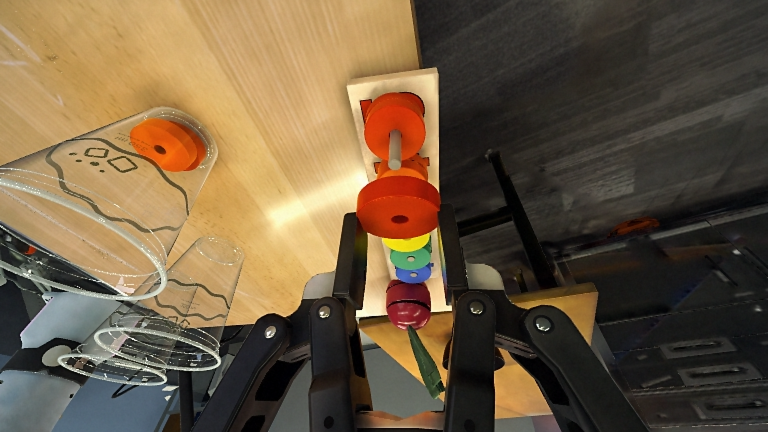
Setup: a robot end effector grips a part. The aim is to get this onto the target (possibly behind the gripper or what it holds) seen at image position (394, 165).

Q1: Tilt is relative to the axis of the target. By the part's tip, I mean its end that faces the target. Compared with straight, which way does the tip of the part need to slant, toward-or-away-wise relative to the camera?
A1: Away from the camera
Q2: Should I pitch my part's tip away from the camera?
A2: Yes.
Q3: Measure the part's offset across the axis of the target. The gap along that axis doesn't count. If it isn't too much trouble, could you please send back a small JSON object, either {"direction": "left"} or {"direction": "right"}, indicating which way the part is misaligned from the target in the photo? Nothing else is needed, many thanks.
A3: {"direction": "right"}
